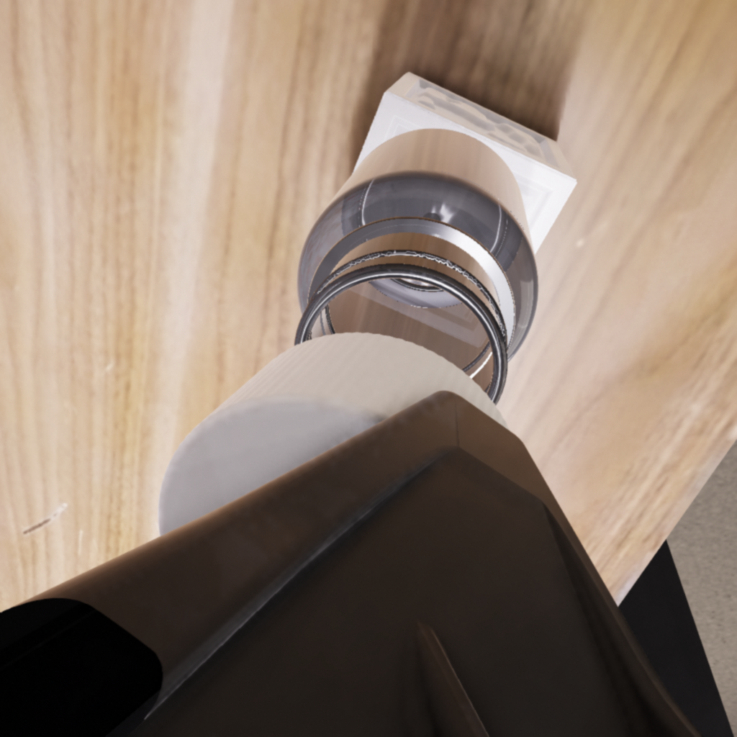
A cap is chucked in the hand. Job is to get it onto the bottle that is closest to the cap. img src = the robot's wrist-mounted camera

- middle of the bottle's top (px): (397, 368)
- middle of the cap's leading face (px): (370, 473)
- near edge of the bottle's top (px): (421, 268)
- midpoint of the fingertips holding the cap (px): (338, 512)
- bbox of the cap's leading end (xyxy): [234, 331, 522, 595]
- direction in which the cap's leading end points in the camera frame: [0.28, -0.36, 0.89]
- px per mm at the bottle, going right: 6.5
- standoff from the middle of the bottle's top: 22.9 mm
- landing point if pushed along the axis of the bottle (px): (392, 381)

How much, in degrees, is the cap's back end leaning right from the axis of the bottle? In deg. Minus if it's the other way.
-9

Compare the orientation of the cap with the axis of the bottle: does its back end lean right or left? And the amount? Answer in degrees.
9 deg left

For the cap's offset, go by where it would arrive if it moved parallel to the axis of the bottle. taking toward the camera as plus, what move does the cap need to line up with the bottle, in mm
+2.5 mm

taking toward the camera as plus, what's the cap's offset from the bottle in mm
-2.5 mm

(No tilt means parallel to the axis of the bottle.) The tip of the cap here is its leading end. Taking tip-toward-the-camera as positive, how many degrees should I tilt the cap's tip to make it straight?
6 degrees

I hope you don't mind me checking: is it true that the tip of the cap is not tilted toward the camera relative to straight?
Yes
